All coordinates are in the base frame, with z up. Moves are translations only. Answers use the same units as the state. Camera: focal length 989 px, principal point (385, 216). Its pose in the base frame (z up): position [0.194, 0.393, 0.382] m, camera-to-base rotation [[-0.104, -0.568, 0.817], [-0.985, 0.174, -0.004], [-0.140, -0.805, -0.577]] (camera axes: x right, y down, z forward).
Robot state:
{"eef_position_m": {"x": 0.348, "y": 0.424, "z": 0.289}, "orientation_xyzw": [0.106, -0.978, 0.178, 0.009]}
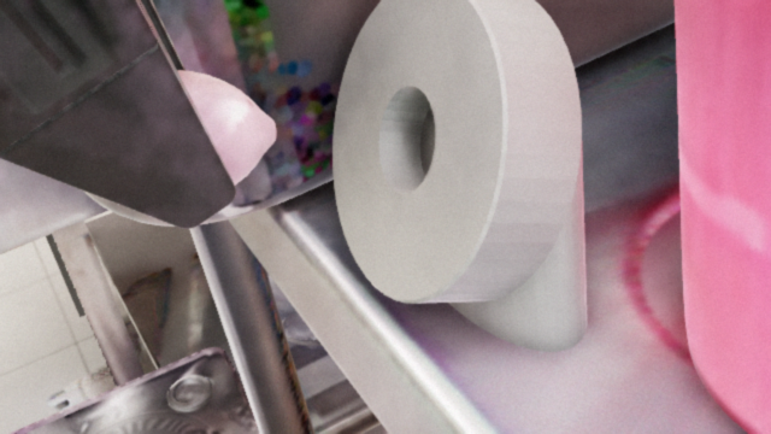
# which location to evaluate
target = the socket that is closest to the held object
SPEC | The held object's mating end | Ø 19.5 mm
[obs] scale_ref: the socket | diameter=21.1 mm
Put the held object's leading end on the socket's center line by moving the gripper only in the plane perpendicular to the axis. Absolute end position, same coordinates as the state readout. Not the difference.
{"x": 0.348, "y": 0.424, "z": 0.289}
